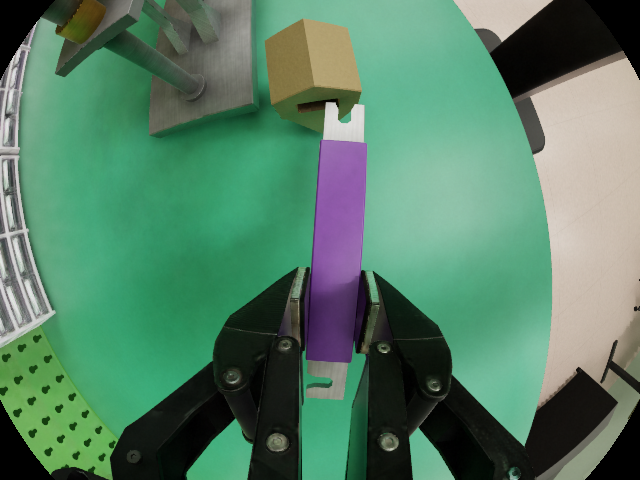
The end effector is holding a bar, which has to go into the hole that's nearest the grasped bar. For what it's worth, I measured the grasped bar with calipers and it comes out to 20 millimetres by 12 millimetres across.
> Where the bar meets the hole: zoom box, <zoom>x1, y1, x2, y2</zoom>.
<zoom>230, 30, 490, 290</zoom>
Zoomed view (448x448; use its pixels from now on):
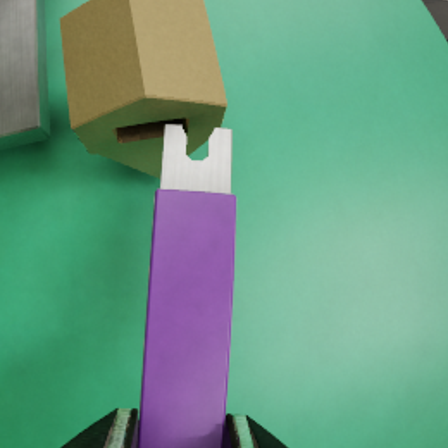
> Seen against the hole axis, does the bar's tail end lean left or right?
left
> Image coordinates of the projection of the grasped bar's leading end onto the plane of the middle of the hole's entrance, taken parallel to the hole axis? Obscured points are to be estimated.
[194, 110]
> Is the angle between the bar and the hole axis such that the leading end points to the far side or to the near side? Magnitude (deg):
far side, 11°
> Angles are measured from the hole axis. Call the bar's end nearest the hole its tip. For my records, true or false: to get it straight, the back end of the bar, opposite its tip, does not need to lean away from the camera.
False
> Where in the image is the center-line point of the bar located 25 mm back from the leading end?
[194, 212]
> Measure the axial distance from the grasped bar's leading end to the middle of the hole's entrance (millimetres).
6 mm
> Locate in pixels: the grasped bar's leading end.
[198, 129]
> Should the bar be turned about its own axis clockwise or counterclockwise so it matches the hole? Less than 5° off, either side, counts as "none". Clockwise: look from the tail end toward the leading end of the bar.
none
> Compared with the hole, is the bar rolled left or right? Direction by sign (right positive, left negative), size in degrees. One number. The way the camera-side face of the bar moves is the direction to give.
1
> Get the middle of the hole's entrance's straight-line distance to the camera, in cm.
13.2 cm
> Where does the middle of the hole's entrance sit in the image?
[151, 130]
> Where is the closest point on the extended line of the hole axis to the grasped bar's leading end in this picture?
[154, 148]
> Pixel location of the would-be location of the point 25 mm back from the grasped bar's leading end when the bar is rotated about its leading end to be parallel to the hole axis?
[212, 216]
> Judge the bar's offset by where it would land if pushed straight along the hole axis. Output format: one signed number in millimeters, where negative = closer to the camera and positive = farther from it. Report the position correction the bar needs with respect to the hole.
11
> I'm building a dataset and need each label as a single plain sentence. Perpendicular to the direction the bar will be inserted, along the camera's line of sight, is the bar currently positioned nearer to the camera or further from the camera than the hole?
It is positioned nearer to the camera.
